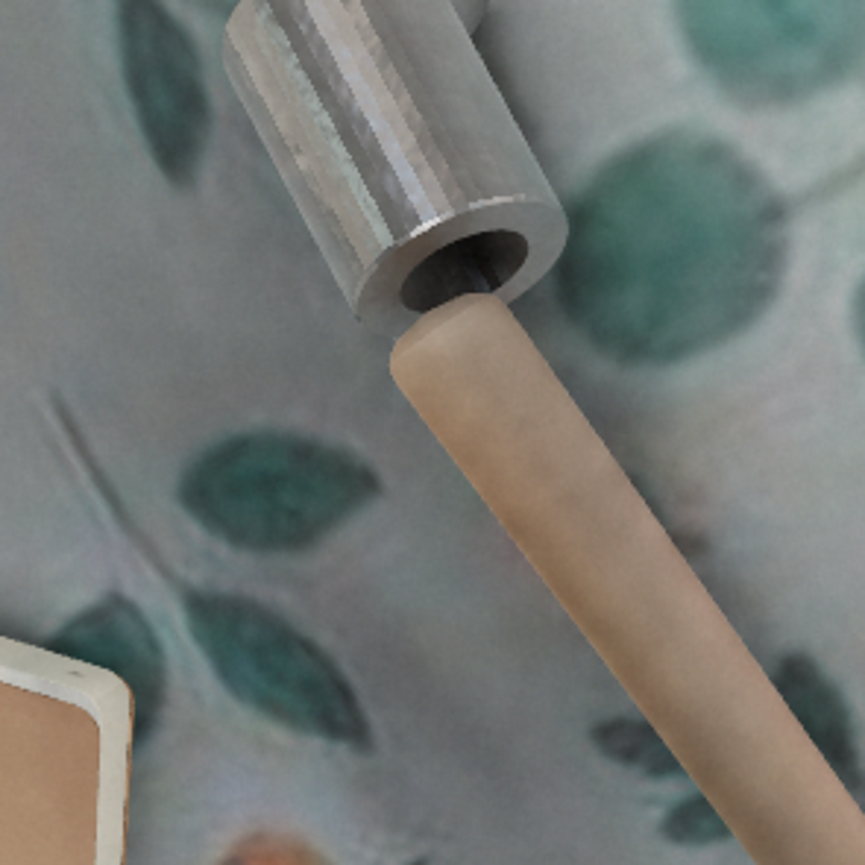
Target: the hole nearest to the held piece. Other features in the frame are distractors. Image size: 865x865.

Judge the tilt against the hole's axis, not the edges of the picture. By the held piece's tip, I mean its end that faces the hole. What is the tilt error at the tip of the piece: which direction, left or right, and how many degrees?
Left, 8°
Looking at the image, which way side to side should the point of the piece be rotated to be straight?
Right
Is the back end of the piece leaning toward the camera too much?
No
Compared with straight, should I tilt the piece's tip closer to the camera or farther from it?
Farther from the camera.
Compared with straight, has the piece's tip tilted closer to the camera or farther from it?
Closer to the camera.
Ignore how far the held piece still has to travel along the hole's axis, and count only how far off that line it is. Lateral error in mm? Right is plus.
-6.1 mm
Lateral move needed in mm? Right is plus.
6.1 mm
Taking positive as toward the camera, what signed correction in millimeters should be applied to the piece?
-2.0 mm
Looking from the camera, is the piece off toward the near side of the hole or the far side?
Near side
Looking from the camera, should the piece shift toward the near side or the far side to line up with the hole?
Far side
